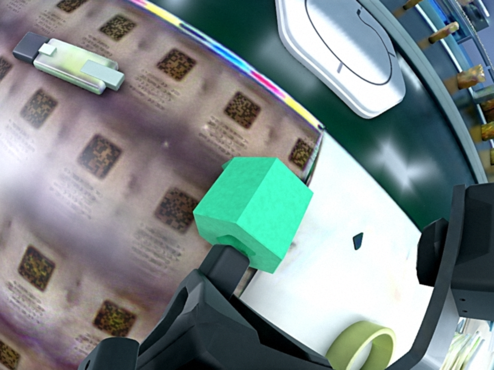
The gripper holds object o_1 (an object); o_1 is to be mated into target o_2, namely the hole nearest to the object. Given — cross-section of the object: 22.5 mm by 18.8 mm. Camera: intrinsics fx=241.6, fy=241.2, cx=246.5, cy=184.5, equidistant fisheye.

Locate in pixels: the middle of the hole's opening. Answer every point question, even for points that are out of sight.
(235, 246)
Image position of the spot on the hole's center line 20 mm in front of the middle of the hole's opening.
(216, 276)
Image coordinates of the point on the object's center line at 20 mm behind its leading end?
(215, 279)
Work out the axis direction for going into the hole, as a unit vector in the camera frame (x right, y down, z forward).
[0.47, -0.71, 0.52]
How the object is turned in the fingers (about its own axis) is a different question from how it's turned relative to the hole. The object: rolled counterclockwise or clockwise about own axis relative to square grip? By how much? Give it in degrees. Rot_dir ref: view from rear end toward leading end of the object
counterclockwise, 1°
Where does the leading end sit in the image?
(233, 250)
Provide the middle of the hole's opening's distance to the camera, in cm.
13.7 cm
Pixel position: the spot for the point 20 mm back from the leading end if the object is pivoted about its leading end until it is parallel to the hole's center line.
(215, 279)
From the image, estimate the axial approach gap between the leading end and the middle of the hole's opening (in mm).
1.2 mm
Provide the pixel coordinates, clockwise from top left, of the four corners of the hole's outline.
(214, 238), (230, 233), (258, 255), (238, 256)
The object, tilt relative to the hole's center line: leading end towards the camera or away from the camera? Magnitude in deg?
towards, 5°
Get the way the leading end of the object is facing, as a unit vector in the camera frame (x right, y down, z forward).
[0.48, -0.75, 0.45]
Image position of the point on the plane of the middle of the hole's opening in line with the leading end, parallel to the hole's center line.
(234, 248)
